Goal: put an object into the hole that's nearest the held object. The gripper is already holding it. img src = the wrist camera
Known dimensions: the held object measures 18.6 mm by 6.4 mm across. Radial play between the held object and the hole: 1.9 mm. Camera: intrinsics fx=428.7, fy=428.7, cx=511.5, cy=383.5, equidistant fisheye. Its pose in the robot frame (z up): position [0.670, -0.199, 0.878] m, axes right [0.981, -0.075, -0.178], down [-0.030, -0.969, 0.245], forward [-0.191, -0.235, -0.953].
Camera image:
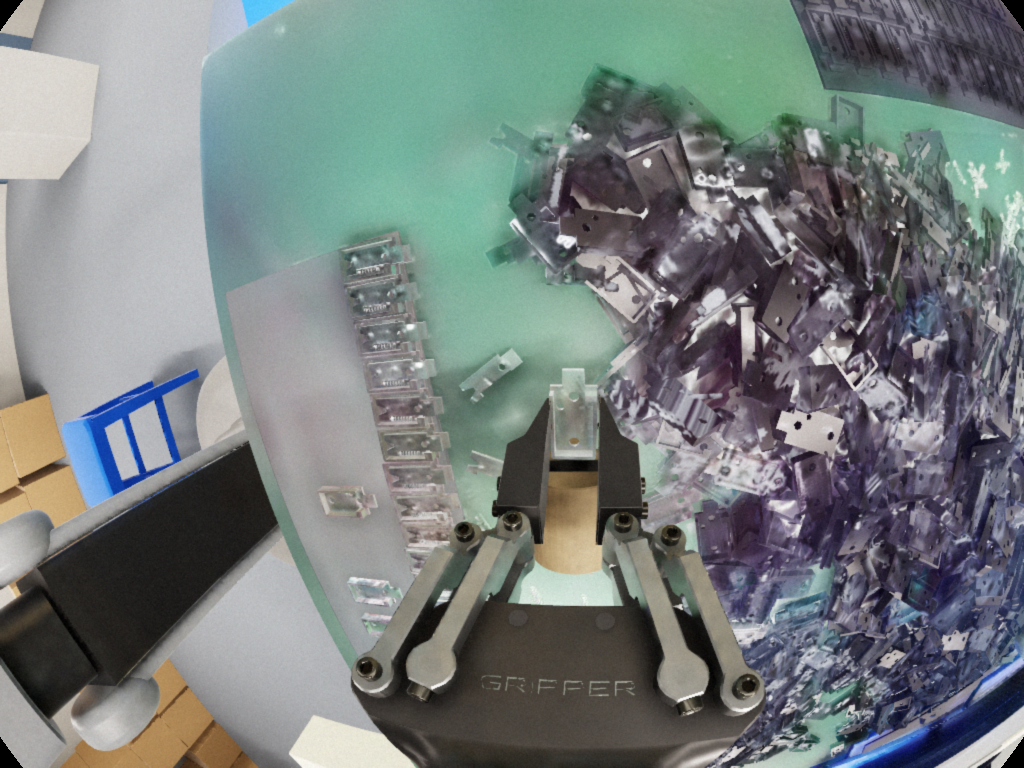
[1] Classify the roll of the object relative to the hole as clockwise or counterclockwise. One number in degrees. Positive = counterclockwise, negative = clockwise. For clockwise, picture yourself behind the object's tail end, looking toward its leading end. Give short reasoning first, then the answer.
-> Across its leading end, its midline runs from (551, 454) to (596, 455)
Matched to the hole, that would run from (551, 454) to (596, 455)
So it's rolled about 0°
So: 0
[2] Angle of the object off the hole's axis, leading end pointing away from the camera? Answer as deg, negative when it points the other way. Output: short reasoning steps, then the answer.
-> Leading end at (574, 455)
30 mm back along its center line: (573, 390)
If it were straight, that would be at (571, 385)
The difference has a component of 3.4 px closer to the camera
At about 0.64 px/mm, that's 3.4 / 0.64 = 5.3 mm
Its tail end leans asin(5.3 / 30) = 10° that way, so its leading end points farther from the camera
So: 10
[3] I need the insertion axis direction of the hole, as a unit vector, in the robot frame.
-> [0.00, -1.00, 0.00]
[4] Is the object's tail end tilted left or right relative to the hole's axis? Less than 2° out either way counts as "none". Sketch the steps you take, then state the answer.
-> Leading end at (574, 455)
30 mm back along its center line: (573, 390)
If it were straight, that would be at (571, 385)
The difference has a component of 1.6 px right
At about 2.54 px/mm, that's 1.6 / 2.54 = 0.6 mm
Its tail end leans asin(0.6 / 30) = 1° that way, so its leading end points left
So: none
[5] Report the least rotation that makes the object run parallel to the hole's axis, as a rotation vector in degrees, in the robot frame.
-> [-10, 0, 2]
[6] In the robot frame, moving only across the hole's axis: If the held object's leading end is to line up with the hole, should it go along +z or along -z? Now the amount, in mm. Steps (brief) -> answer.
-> Move right ≈ 0.2 mm, along [1.00, 0.00, -0.05]
Move farther from the camera ≈ -0.7 mm, along [-0.05, 0.00, -1.00]
z: 0.2 × -0.05 + -0.7 × -1.0 = 0.7 mm
So: 0.7 mm +z
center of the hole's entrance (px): (574, 465)
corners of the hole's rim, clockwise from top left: (549, 460), (601, 460), (601, 470), (547, 471)
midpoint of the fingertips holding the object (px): (573, 400)
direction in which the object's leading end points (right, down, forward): [0.08, 0.91, 0.41]
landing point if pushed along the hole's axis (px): (574, 465)
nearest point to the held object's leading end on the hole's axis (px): (574, 455)
